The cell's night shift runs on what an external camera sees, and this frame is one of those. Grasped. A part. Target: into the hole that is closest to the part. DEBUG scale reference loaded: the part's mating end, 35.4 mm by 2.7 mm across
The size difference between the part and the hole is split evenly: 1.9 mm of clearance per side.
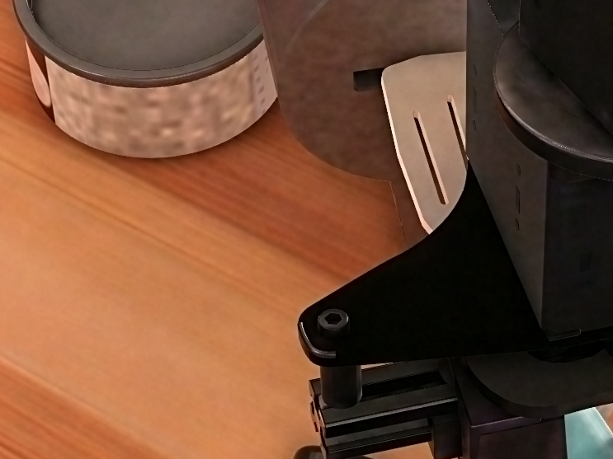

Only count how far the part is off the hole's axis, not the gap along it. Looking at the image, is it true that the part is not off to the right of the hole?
No

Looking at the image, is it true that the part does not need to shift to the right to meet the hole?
Yes

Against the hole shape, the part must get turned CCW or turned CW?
CCW

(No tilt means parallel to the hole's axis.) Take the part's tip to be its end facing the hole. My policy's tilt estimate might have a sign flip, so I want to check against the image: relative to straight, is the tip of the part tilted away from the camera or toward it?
The tip is tilted toward the camera.

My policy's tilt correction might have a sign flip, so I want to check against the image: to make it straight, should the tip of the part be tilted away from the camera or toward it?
The tip should be tilted away from the camera.

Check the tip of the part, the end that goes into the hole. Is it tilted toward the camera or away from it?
Toward the camera

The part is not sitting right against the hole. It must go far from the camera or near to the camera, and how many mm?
Far from the camera, by 3.7 mm.

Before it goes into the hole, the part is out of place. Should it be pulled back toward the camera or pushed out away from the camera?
Pushed out
